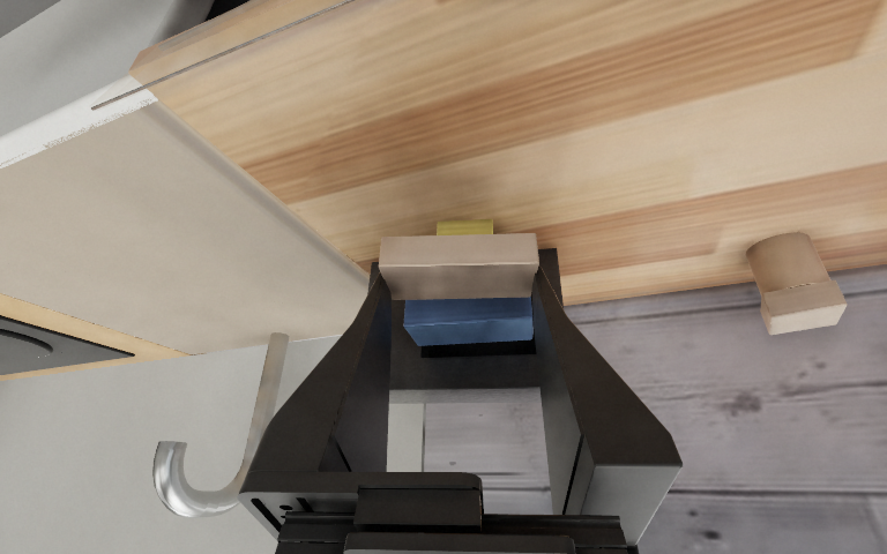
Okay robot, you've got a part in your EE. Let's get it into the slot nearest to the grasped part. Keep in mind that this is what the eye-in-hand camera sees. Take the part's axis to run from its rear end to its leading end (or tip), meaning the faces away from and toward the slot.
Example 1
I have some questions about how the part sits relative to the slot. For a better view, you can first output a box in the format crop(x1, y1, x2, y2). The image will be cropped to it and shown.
crop(380, 230, 610, 460)
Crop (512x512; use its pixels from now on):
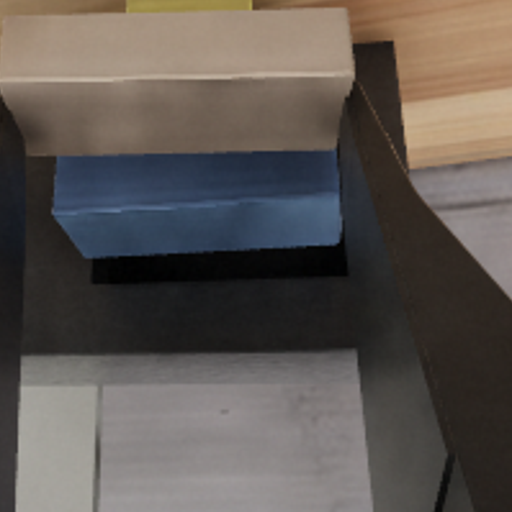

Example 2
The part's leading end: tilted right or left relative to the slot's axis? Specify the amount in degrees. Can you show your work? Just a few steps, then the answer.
Leading end at (179, 123)
20 mm back along its center line: (175, 69)
If it were straight, that would be at (160, 72)
The difference has a component of 14.8 px right
At about 5.7 px/mm, that's 14.8 / 5.7 = 2.6 mm
Its rear end leans asin(2.6 / 20) = 7° that way, so its leading end points left
=> left, 7 degrees

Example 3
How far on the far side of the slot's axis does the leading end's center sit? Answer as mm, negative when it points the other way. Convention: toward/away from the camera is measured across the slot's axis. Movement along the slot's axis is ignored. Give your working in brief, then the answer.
Leading end at (179, 123), slot at (221, 248)
Gap along the axis ≈ 41.5 mm
Pushed straight in, it lands at (208, 201)
Its miss has a component of 48.6 px away from the camera
Scale that way ≈ 4.07 px/mm
Offset = 48.6 / 4.07 = 11.9 mm
=> 11.9

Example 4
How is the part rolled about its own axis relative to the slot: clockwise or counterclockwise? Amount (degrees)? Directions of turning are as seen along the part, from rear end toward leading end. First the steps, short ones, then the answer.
Across its leading end, its midline runs from (28, 126) to (333, 119)
Matched to the slot, that would run from (28, 123) to (333, 122)
So it's rolled about 1° counterclockwise
=> counterclockwise, 1 degree

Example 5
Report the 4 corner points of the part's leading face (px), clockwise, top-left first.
(30, 95), (330, 88), (336, 152), (25, 158)

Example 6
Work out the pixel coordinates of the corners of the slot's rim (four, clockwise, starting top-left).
(93, 222), (354, 211), (360, 276), (90, 284)

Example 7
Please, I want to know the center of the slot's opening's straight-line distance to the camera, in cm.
21.1 cm

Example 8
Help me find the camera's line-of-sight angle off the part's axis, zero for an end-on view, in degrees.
28 degrees
